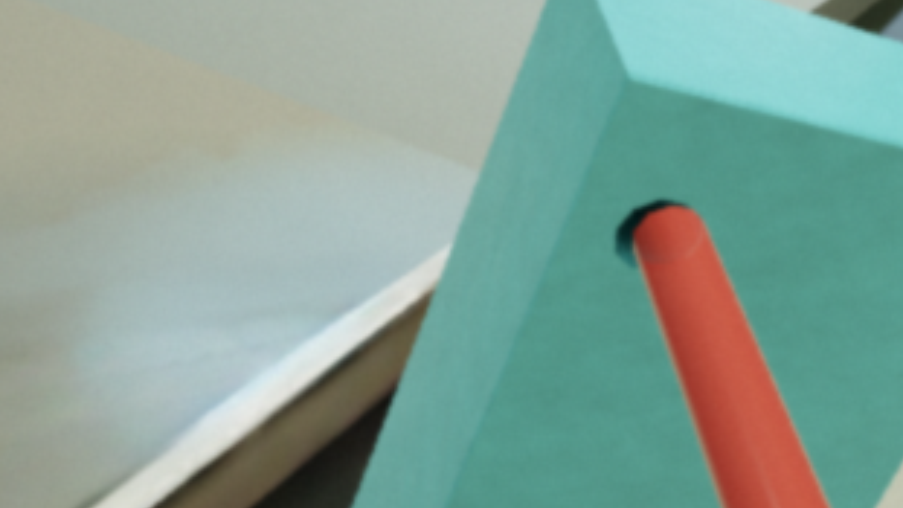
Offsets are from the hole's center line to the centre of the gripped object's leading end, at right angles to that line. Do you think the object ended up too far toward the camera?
Yes
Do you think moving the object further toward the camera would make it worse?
Yes
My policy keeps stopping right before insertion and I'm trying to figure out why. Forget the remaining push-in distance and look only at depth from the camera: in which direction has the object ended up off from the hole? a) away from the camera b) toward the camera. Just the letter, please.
b
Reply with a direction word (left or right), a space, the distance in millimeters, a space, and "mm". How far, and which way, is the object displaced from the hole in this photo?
right 0.8 mm
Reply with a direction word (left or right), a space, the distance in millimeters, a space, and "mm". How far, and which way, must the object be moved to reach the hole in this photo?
left 0.8 mm
